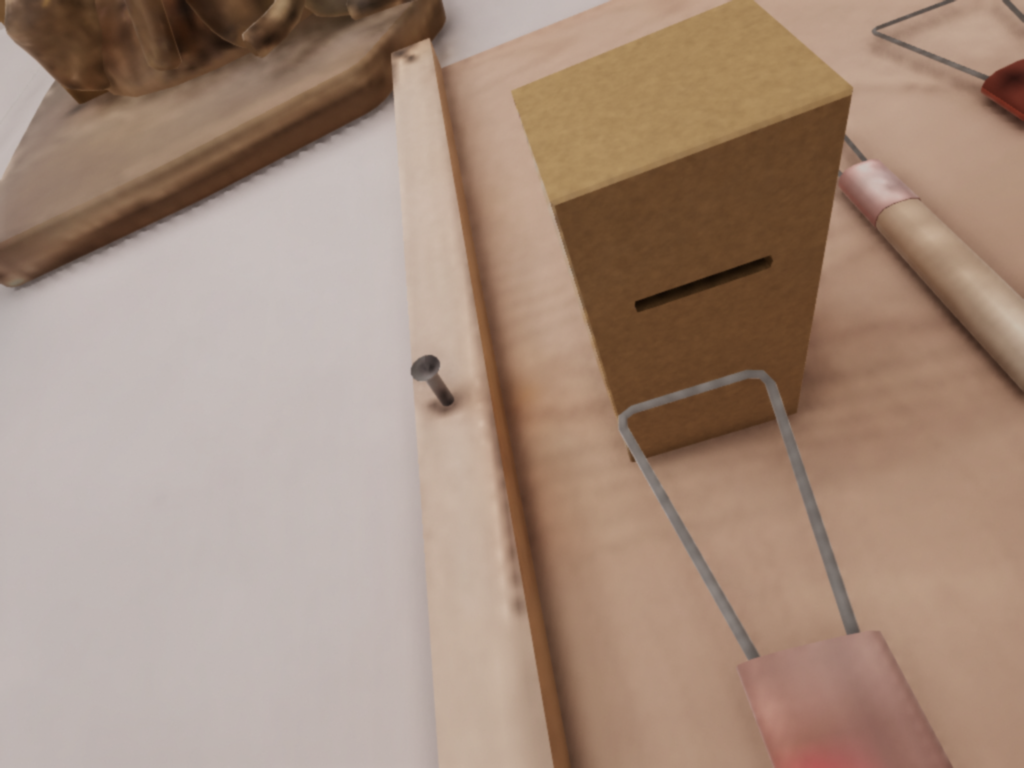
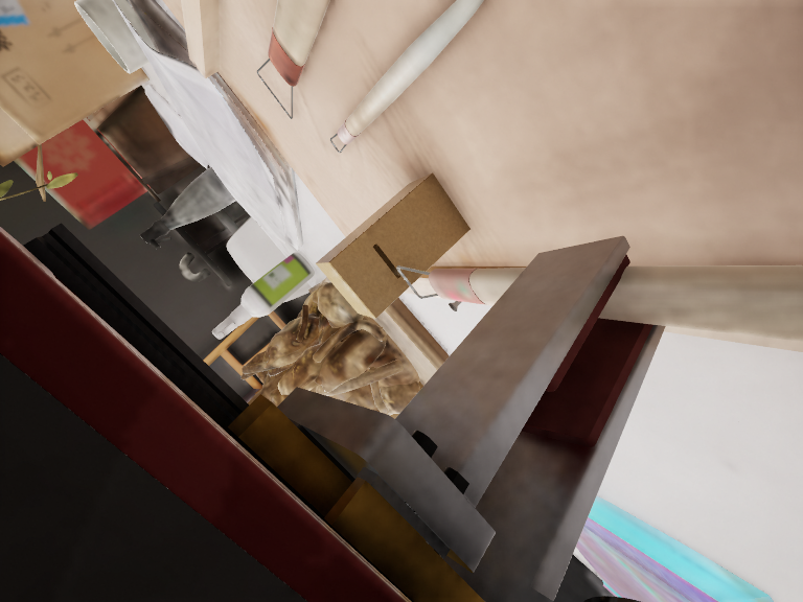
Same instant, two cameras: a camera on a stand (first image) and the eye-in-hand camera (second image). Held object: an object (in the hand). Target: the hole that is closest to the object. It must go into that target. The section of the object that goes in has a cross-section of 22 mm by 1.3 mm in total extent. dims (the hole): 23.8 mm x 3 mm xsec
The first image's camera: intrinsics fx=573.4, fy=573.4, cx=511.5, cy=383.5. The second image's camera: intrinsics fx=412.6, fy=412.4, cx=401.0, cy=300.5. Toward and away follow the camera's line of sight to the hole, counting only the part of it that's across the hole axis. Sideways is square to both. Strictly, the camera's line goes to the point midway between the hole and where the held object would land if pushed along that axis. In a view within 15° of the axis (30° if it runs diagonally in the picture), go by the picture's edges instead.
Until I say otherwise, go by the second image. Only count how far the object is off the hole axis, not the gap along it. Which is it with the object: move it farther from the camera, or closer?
Move it closer to the camera, 2.8 mm.

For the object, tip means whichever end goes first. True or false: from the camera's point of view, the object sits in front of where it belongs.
False

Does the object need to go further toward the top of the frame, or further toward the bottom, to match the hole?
Further toward the top
